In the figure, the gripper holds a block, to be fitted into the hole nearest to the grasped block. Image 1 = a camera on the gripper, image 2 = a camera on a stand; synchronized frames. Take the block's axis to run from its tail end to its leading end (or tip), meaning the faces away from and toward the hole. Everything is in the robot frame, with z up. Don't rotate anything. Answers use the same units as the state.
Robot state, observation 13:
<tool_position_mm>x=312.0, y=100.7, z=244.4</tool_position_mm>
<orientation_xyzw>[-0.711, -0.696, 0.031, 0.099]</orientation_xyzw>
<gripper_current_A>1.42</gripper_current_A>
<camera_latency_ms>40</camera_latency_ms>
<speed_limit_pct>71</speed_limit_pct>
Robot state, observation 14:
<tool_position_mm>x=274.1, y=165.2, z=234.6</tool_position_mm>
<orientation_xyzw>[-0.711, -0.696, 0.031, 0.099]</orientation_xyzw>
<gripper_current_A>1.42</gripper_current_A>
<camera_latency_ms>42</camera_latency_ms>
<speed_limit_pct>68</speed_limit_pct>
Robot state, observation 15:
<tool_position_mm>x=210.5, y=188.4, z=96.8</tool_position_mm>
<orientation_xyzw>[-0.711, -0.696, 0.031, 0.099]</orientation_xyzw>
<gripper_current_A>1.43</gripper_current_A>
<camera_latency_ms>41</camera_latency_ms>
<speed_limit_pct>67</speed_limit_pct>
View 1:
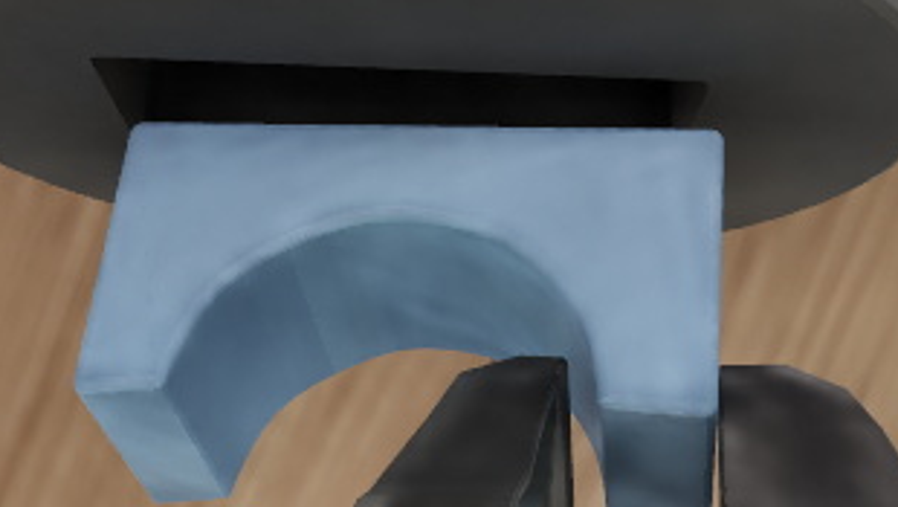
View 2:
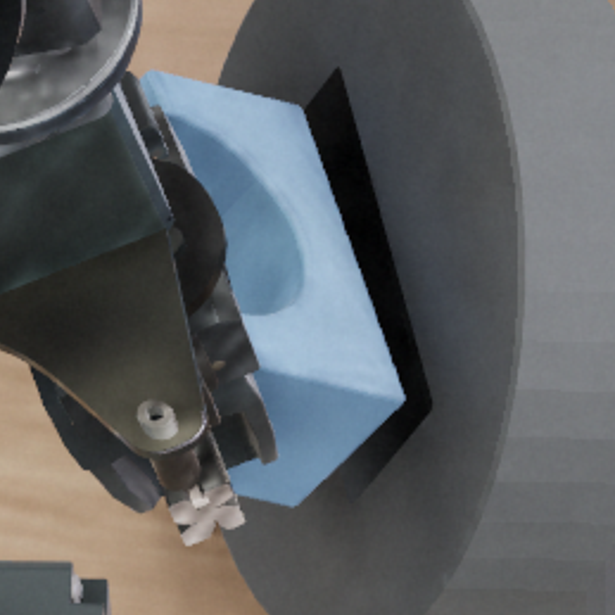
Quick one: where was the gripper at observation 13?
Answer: x=312.0, y=100.7, z=244.4
